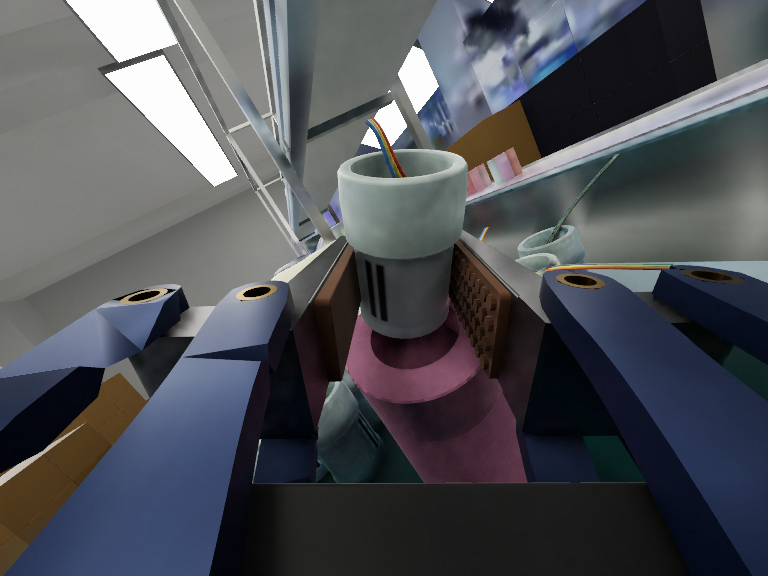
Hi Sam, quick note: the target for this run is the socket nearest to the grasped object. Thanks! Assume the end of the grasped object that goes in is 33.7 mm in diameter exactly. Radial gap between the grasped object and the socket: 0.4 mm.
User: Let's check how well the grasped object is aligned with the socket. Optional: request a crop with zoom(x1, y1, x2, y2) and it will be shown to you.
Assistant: zoom(180, 80, 560, 460)
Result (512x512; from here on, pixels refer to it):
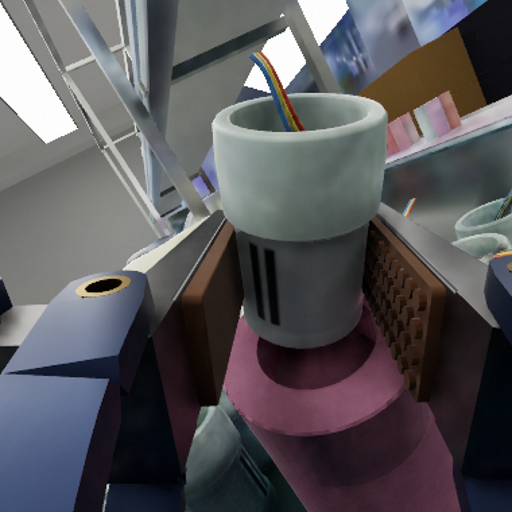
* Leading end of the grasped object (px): (301, 305)
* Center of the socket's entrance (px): (314, 335)
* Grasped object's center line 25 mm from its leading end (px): (300, 229)
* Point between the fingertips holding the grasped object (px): (299, 245)
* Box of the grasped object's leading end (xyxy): [244, 270, 361, 350]
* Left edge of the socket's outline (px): (257, 358)
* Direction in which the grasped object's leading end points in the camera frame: [0.06, 0.79, 0.61]
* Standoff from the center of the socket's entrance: 5 mm
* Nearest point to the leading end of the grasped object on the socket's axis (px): (308, 322)
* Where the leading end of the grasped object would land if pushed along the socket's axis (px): (307, 318)
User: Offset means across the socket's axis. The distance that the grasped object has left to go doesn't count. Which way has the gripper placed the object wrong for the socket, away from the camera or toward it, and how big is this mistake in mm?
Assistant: Away from the camera, 8 mm.
